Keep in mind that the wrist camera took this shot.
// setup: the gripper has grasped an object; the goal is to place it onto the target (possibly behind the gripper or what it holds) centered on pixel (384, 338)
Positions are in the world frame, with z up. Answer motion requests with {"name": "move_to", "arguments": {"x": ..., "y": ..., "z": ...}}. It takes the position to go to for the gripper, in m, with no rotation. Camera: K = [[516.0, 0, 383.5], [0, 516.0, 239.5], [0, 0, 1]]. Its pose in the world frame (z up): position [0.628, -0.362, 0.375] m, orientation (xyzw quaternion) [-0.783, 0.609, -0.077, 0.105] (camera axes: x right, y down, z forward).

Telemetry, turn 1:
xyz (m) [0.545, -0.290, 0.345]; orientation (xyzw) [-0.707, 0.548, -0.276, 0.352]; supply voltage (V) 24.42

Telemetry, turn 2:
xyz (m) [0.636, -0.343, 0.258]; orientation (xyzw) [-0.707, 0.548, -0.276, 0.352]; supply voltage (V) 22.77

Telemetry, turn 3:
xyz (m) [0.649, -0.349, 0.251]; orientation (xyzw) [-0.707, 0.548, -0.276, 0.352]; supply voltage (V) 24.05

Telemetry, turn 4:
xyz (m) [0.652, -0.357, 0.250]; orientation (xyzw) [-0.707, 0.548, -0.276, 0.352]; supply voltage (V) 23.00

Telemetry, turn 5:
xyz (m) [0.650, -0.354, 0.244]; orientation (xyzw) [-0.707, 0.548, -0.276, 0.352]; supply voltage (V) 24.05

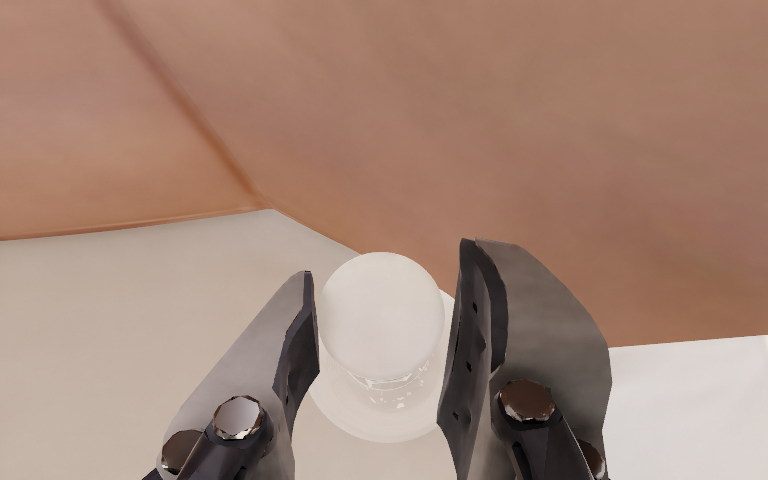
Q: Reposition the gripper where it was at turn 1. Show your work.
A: Now at [0.650, -0.354, 0.244]
Move by [-0.105, 0.064, 0.101]
x: 0.650 - 0.105 = 0.545
y: -0.354 + 0.064 = -0.290
z: 0.244 + 0.101 = 0.345
=> {"name": "move_to", "arguments": {"x": 0.545, "y": -0.290, "z": 0.345}}
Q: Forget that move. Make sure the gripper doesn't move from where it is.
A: {"name": "move_to", "arguments": {"x": 0.650, "y": -0.354, "z": 0.244}}
